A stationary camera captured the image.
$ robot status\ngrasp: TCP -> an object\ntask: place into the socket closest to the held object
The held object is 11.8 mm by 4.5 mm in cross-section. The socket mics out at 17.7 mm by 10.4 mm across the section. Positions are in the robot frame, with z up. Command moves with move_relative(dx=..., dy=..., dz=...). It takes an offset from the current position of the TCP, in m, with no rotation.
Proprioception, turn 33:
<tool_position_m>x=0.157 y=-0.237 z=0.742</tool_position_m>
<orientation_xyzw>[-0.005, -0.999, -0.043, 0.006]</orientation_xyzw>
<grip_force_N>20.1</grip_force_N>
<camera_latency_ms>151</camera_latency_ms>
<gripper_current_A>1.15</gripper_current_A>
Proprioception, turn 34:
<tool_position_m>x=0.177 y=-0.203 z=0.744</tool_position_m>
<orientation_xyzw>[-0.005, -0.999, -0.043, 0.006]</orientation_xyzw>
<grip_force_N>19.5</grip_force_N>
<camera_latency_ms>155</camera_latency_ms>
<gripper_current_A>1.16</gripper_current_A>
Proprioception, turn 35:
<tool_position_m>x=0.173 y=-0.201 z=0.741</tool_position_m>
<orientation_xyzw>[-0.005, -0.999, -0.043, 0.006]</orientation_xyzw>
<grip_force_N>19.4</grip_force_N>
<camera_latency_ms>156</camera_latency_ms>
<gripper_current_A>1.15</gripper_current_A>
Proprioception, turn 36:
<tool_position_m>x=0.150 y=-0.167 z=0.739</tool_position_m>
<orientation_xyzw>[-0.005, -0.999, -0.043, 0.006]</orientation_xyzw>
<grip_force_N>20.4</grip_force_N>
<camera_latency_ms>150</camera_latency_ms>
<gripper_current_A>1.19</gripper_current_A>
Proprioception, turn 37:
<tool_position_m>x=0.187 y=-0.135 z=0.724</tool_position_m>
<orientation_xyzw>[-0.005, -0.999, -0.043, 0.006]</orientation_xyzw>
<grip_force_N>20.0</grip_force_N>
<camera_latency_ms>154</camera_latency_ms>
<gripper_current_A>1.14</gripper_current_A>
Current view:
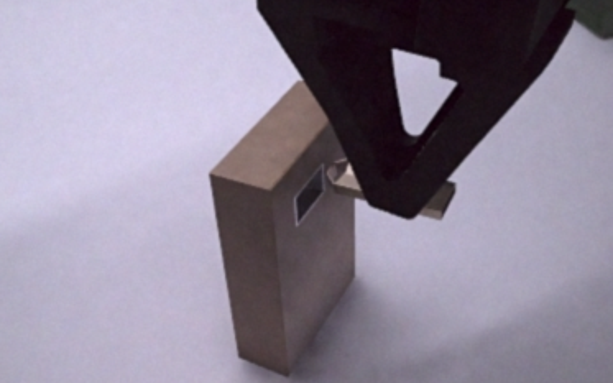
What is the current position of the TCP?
x=0.187 y=-0.135 z=0.724
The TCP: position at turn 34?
x=0.177 y=-0.203 z=0.744
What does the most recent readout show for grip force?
20.0 N
